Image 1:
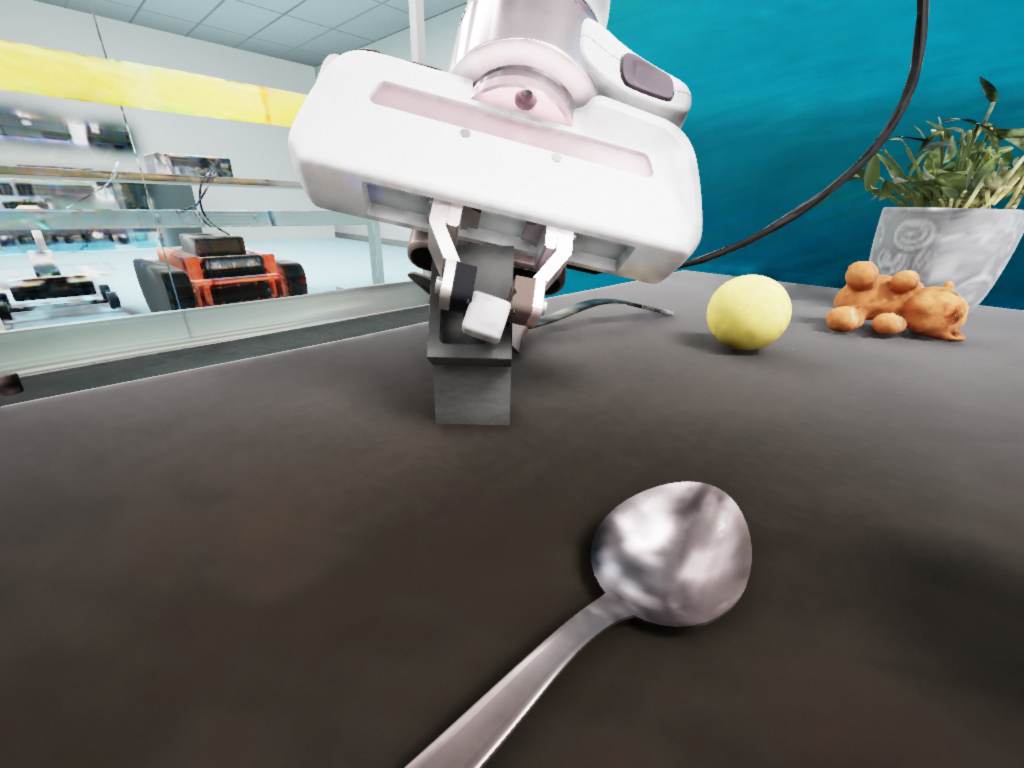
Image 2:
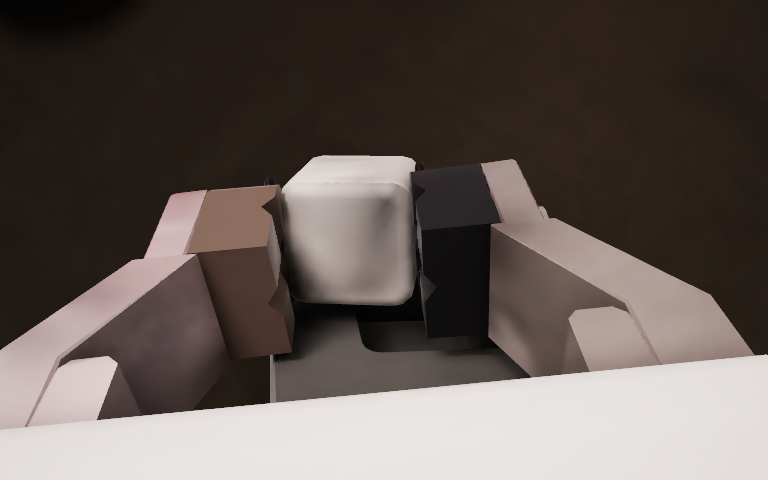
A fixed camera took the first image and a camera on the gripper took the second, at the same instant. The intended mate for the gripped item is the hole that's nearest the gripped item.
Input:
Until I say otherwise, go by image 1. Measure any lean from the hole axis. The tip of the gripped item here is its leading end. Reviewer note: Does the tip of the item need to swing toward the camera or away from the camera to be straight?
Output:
The tip needs to swing 8° toward the camera.

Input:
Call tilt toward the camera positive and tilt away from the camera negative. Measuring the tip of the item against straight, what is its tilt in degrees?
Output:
-8°

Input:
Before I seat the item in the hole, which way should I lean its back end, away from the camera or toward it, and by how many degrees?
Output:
Away from the camera, by 8 degrees.

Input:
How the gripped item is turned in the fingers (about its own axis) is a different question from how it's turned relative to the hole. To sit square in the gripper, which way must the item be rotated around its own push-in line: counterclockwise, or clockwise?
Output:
It must be rotated counterclockwise, by 9 degrees.

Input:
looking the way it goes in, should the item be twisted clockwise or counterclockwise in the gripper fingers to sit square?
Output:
counterclockwise

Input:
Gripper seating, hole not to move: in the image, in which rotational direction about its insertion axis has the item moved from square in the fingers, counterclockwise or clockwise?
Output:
Clockwise

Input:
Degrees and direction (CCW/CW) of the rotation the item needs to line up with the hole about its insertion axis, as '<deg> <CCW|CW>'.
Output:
17 CCW

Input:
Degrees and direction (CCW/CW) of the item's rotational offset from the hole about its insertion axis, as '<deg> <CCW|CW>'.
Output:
17 CW

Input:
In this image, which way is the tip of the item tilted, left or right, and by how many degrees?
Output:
Left, 3 degrees

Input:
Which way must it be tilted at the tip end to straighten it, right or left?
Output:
right

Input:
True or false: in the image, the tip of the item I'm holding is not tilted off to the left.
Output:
False

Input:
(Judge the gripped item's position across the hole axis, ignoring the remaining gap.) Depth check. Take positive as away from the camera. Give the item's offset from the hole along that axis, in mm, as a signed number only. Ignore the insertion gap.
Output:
-4.1

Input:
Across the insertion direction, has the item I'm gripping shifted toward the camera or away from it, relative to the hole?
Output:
It has shifted toward the camera.

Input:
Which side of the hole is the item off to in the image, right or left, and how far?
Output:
Right, 10.4 mm

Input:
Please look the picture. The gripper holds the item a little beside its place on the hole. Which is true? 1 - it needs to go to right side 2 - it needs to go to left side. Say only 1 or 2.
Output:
2
